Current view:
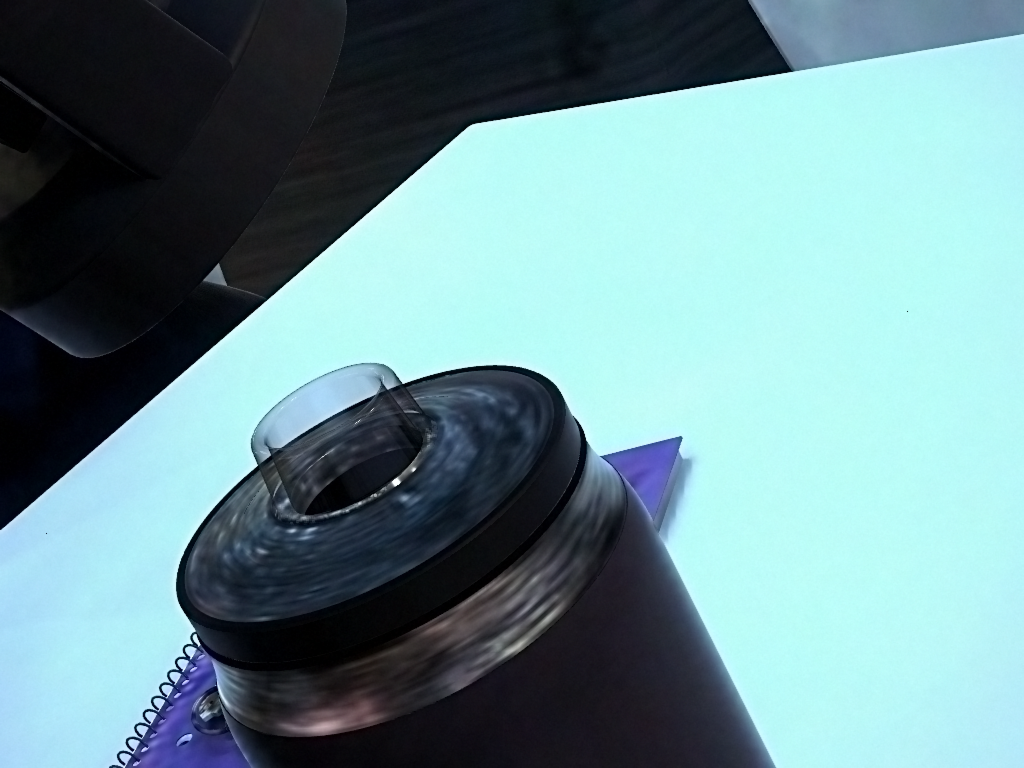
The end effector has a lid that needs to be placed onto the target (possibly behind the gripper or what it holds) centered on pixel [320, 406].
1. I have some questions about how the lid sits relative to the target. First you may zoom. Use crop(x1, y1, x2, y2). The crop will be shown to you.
crop(0, 0, 620, 620)
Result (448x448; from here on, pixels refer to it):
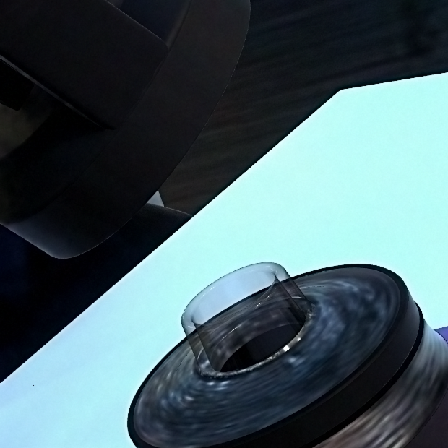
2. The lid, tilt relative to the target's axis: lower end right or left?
Right
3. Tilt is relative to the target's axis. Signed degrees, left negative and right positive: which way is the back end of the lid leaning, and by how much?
-25°
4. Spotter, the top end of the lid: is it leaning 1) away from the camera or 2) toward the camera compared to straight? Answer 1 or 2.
2
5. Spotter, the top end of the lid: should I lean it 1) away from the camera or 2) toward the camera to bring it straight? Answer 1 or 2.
1
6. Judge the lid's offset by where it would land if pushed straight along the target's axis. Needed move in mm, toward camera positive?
2.3 mm
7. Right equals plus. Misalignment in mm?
2.2 mm
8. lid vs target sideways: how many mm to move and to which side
2.2 mm, left
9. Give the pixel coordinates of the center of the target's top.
(231, 293)
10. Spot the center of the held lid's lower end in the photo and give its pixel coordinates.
(142, 116)
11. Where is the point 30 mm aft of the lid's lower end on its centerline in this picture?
(33, 40)
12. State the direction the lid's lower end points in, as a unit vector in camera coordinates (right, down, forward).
[0.72, 0.50, 0.49]
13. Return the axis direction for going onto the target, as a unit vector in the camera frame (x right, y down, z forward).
[0.42, 0.81, 0.40]
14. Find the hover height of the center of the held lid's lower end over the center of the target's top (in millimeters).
47.5 mm
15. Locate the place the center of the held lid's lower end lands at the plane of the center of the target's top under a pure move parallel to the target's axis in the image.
(238, 286)
